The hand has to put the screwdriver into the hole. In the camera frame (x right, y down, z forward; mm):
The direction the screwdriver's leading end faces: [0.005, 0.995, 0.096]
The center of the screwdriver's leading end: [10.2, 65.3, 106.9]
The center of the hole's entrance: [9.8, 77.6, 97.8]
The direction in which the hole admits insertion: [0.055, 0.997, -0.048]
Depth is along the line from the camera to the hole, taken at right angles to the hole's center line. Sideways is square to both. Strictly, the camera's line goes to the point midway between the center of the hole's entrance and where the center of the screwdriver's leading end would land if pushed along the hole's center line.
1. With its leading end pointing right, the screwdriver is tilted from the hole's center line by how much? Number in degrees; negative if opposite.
-3
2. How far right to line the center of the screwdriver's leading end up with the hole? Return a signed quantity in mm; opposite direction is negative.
-0.6
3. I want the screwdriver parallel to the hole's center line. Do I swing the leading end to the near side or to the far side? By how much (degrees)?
8 degrees to the near side
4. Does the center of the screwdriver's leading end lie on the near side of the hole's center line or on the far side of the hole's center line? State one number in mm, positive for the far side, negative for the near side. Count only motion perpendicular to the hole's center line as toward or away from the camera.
8.5
